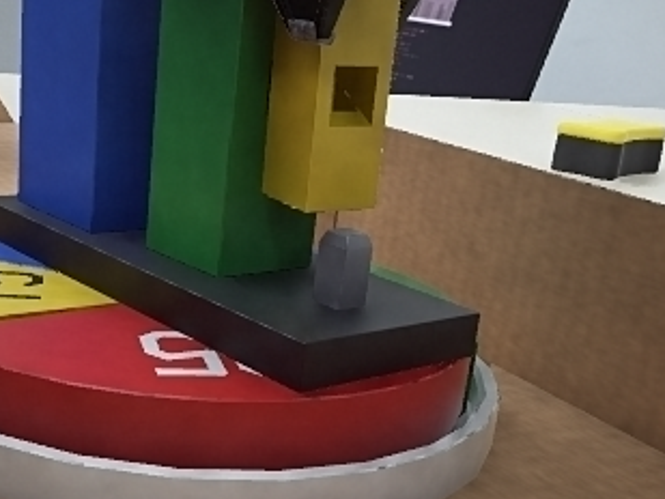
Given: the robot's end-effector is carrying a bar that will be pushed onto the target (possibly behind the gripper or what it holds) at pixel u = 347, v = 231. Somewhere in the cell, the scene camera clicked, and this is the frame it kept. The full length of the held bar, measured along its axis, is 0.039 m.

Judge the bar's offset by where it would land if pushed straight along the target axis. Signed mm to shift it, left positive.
-5.5 mm

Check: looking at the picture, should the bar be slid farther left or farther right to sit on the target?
Farther right

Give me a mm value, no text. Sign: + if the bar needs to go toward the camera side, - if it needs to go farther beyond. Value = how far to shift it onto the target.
7.8
